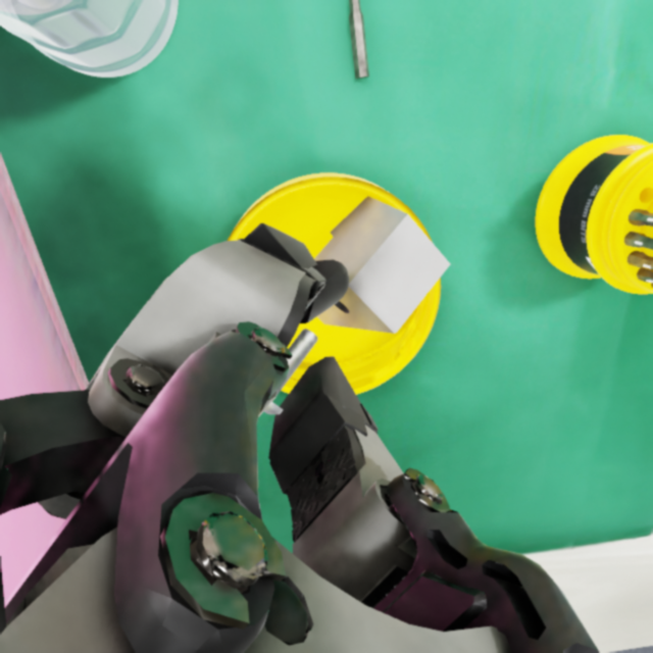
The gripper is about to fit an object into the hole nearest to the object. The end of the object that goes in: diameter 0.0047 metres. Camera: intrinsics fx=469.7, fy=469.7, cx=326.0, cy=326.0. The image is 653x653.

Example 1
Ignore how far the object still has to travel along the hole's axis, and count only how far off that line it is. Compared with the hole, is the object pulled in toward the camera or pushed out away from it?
Pulled in
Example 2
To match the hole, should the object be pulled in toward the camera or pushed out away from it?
Pushed out
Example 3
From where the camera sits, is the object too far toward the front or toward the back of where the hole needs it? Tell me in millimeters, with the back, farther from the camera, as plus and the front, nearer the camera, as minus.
-4.6 mm
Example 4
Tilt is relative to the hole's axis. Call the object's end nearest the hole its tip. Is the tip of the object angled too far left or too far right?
Too far left
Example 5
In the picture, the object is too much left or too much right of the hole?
Too much left
